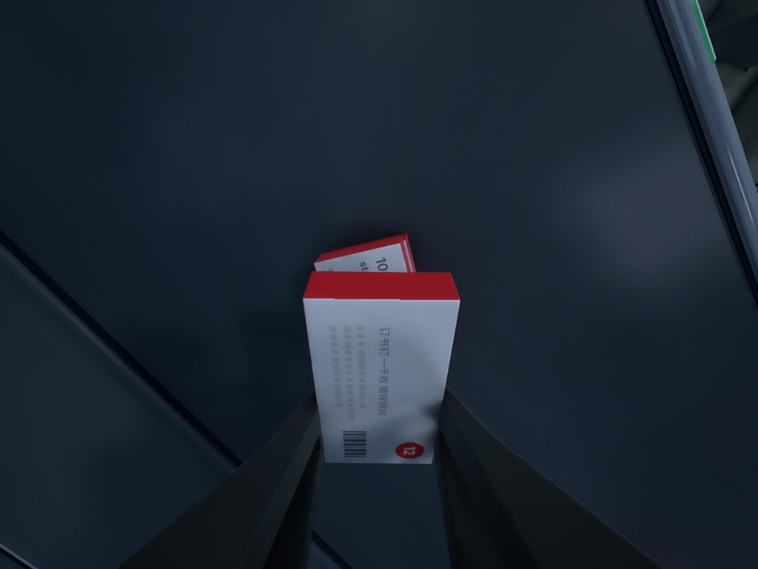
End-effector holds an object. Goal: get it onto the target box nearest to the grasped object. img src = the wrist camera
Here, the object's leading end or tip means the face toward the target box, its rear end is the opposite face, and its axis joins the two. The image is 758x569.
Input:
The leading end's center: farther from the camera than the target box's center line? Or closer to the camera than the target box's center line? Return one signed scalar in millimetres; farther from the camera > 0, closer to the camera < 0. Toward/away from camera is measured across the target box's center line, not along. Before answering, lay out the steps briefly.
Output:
Leading end at (379, 363), target box at (378, 327)
Gap along the axis ≈ 36.0 mm
Pushed straight on, it lands at (389, 312)
Its miss has a component of 17.3 px closer to the camera
Scale that way ≈ 2.1 px/mm
Offset = 17.3 / 2.1 = 8.2 mm
Final answer: -8.2
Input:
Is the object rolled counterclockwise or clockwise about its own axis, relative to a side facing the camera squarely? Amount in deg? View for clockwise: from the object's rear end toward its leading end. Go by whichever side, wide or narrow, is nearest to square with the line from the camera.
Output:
Clockwise, 1 deg
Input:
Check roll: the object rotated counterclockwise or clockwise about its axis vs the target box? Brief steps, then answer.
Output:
Across its leading end, its midline runs from (322, 363) to (437, 364)
Matched to the target box, that would run from (325, 374) to (436, 352)
So it's rolled about 17° clockwise
Final answer: Clockwise
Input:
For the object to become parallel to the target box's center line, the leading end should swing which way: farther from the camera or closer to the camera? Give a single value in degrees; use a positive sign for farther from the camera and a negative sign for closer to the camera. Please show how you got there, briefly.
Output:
If it were straight, the object would be seen about 36° from end-on
It's seen about 46° from end-on
Its rear end leans 46 - 36 = 10° farther from the camera, so its leading end points closer to the camera
Final answer: +10
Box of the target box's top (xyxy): [312, 241, 437, 396]
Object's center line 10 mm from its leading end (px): (379, 389)
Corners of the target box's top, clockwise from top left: (312, 262), (400, 241), (437, 385), (359, 396)
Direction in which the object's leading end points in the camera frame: [0.00, -0.53, 0.85]
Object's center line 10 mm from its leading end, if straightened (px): (375, 384)
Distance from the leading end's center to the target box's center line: 8.9 mm
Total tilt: 12 deg
